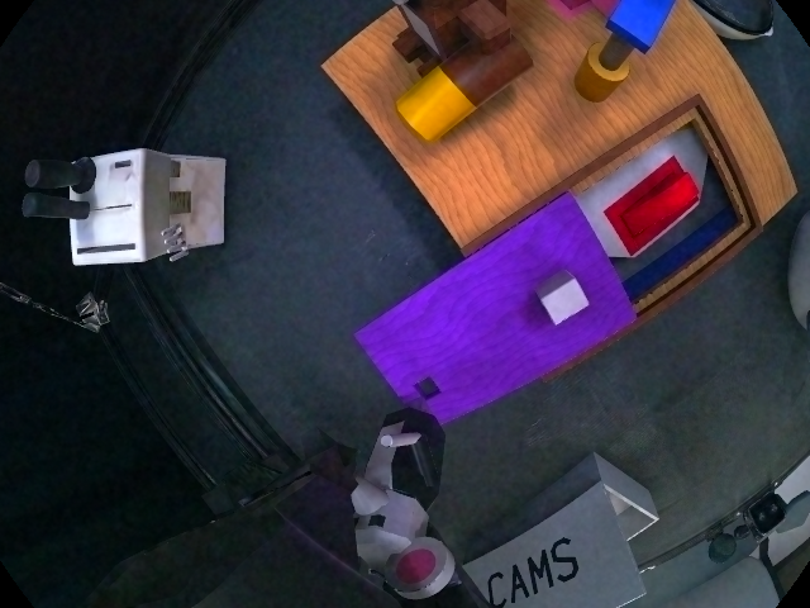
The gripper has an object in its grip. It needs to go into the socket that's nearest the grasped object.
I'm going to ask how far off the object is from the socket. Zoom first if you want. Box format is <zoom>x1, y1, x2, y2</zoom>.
<zoom>360, 320, 520, 480</zoom>
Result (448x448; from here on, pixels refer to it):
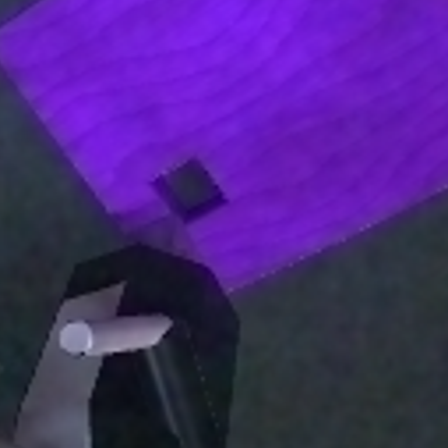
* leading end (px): (168, 234)
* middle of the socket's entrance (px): (188, 192)
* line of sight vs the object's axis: 33°
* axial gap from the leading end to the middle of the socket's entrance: 25.8 mm
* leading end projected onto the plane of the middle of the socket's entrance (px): (198, 165)
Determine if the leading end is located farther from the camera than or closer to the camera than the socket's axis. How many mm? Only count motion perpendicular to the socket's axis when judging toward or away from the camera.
6.6 mm closer
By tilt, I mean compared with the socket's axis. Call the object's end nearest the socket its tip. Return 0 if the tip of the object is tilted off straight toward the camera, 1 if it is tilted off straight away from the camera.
1
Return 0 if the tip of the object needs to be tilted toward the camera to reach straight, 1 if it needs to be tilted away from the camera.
0
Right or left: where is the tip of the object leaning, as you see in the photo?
left
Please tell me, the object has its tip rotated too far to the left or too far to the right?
Too far to the left.
